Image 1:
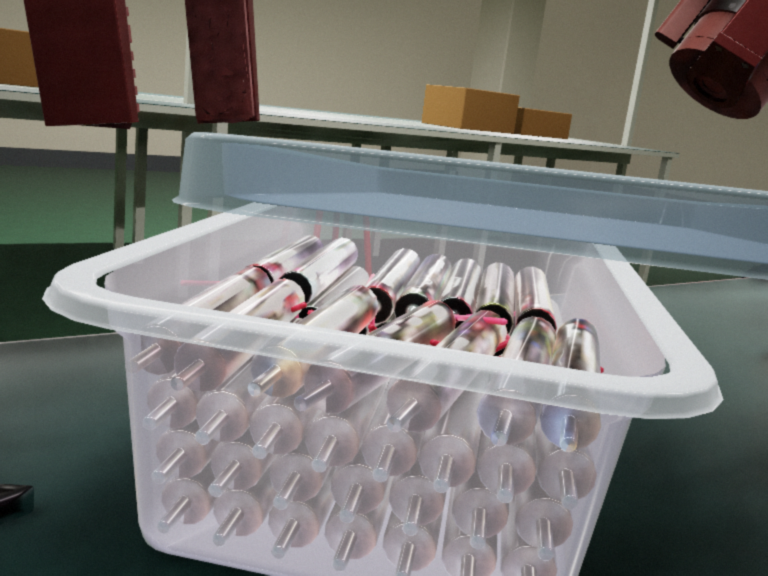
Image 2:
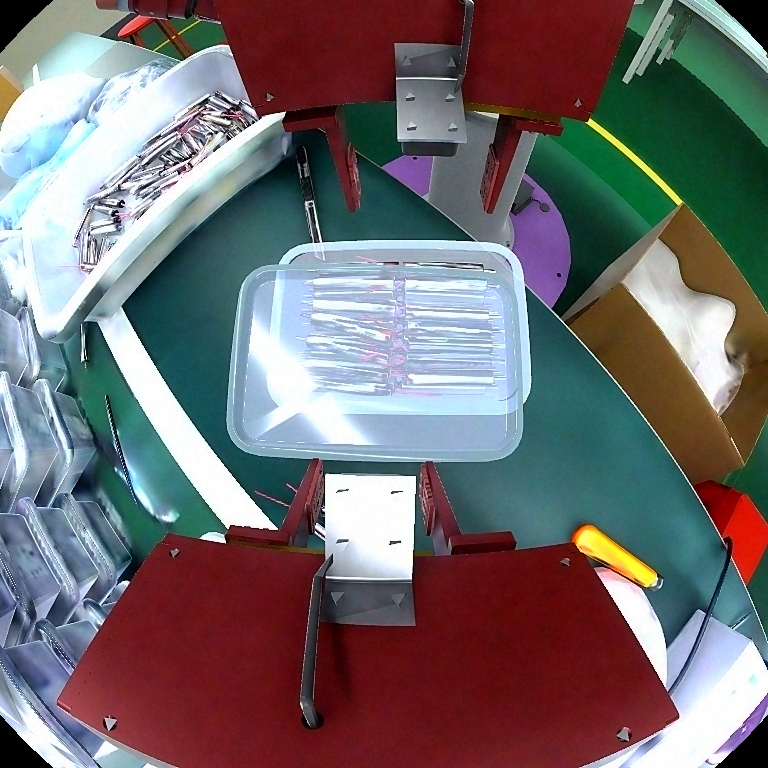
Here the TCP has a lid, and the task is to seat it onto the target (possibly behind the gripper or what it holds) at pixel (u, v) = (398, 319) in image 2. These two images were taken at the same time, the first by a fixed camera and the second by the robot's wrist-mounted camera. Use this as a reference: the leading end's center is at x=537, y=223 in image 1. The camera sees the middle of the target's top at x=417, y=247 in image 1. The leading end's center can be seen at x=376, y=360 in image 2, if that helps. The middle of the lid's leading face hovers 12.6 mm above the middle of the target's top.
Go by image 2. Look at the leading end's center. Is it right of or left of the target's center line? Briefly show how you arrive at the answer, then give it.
Leading end at x=376, y=360, target at x=398, y=319
Gap along the axis ≈ 12.6 mm
Pushed straight on, it lands at x=378, y=363
Its miss has a component of 19.8 px left
Scale that way ≈ 1.54 px/mm
Offset = 19.8 / 1.54 = 12.9 mm
Answer: Left
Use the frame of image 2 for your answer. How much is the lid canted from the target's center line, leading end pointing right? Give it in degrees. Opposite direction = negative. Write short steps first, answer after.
Leading end at x=376, y=360
10 mm back along its center line: x=377, y=356
If it were straight, that would be at x=375, y=356
The difference has a component of 1.7 px right
At about 1.73 px/mm, that's 1.7 / 1.73 = 1.0 mm
Its top leans asin(1.0 / 10) = 6° that way, so its leading end points left
Answer: -6
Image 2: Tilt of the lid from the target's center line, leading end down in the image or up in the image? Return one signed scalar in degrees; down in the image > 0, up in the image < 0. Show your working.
Leading end at x=376, y=360
10 mm back along its center line: x=377, y=356
If it were straight, that would be at x=375, y=356
The difference has a component of 0.3 px up in the image
At about 1.7 px/mm, that's 0.3 / 1.7 = 0.2 mm
Its top leans asin(0.2 / 10) = 1° that way, so its leading end points down in the image
Answer: 1
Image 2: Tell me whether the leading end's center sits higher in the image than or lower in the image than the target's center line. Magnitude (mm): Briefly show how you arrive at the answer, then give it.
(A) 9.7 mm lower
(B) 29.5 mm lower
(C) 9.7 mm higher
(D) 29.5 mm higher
Leading end at x=376, y=360, target at x=398, y=319
Gap along the axis ≈ 12.6 mm
Pushed straight on, it lands at x=378, y=363
Its miss has a component of 44.2 px down in the image
Scale that way ≈ 1.5 px/mm
Offset = 44.2 / 1.5 = 29.5 mm
Answer: B
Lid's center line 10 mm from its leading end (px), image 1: x=542, y=182
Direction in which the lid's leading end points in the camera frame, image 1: [-0.11, 0.98, 0.15]
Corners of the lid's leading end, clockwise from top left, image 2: x=246, y=270, x=511, y=279, x=518, y=460, x=229, y=453
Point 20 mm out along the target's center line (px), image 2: x=397, y=309
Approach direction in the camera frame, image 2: [0.06, 0.12, 0.99]
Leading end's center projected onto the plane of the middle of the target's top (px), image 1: x=528, y=273
